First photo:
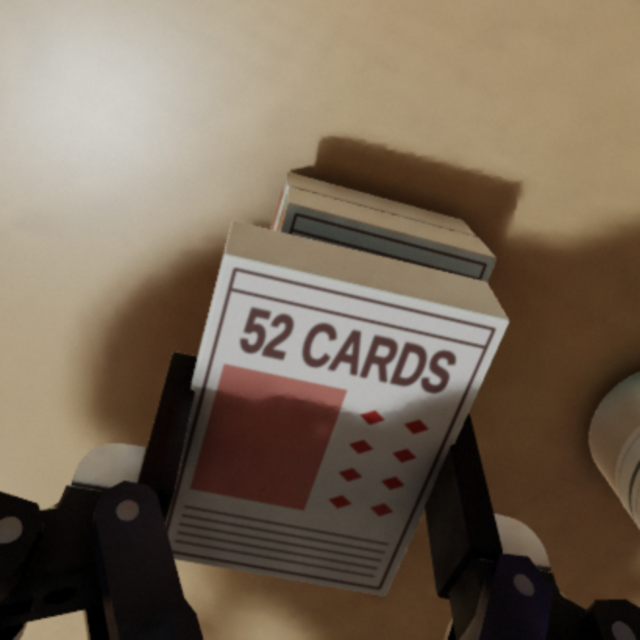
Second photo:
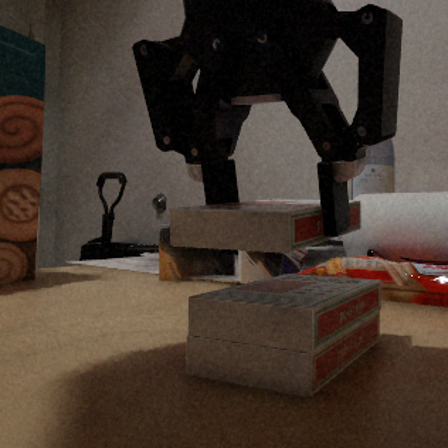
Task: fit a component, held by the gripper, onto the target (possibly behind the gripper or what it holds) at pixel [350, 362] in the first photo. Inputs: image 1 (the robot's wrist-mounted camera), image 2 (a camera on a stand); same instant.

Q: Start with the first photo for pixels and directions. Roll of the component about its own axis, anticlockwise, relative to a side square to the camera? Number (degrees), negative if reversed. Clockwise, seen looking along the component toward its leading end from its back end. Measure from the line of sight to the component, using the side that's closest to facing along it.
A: -17
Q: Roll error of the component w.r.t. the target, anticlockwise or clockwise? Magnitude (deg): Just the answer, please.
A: Anticlockwise, 1 degree
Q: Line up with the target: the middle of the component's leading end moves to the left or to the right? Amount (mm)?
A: Right, 11.7 mm
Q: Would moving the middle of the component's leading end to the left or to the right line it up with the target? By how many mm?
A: Right, 11.7 mm
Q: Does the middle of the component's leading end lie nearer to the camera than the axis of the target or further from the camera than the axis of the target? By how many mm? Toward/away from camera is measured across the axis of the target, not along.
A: Nearer, 6.9 mm
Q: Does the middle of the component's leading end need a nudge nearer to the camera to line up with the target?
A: No
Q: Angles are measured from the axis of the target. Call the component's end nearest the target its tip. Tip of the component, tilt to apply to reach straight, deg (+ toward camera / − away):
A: -5°
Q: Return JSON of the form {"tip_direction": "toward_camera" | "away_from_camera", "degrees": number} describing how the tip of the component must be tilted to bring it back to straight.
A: {"tip_direction": "away_from_camera", "degrees": 5}
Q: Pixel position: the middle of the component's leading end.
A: x=313, y=397
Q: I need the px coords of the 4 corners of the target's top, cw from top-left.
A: x=287, y=200, x=499, y=257, x=403, y=501, x=212, y=459
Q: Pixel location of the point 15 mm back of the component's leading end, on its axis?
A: x=315, y=438
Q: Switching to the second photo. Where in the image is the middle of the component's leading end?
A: x=277, y=236
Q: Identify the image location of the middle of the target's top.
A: x=297, y=286
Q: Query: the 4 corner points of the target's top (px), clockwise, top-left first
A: x=186, y=296, x=287, y=273, x=382, y=279, x=312, y=309
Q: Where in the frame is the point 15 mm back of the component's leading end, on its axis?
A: x=277, y=209
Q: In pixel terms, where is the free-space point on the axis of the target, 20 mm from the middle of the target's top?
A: x=297, y=249
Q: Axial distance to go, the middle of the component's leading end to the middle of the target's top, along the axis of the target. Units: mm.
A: 26.3 mm
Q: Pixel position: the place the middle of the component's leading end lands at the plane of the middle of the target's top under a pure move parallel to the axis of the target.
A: x=277, y=284
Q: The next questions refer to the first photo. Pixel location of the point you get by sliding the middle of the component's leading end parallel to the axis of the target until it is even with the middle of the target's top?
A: x=310, y=347
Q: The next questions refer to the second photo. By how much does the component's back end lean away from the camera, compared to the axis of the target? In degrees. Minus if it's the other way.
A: -5
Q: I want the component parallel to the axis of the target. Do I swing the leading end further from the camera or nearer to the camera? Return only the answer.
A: Nearer
